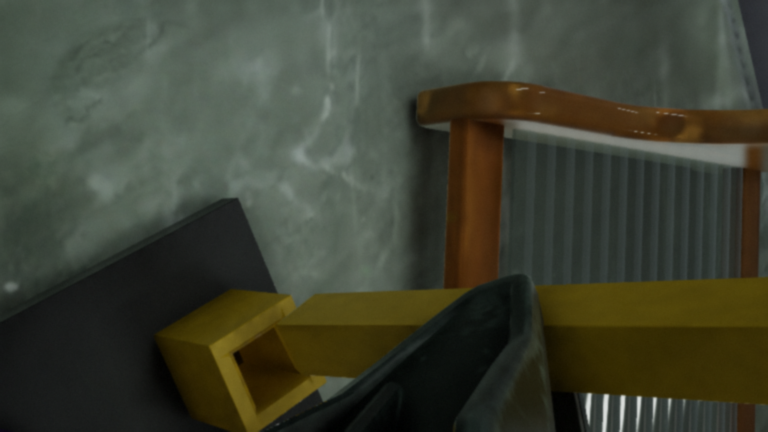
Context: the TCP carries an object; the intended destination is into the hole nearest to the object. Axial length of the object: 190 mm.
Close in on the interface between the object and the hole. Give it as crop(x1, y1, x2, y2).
crop(200, 192, 440, 432)
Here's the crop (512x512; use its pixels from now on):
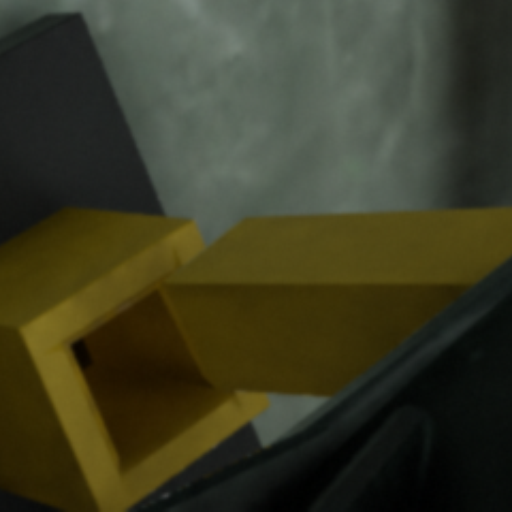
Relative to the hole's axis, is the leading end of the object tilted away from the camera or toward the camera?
toward
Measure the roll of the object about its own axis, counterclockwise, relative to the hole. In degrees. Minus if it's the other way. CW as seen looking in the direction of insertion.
4
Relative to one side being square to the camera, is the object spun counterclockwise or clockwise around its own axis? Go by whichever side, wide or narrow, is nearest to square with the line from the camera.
counterclockwise
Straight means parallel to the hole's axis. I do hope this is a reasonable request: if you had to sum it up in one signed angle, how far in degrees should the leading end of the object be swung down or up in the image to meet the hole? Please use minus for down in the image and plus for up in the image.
+5°
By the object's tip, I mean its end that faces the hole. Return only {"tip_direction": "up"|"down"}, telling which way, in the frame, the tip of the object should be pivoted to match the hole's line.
{"tip_direction": "up"}
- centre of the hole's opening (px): (151, 369)
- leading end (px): (216, 302)
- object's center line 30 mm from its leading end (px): (400, 304)
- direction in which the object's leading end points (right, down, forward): [-0.69, 0.08, 0.72]
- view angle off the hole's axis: 33 deg
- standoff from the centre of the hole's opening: 12 mm
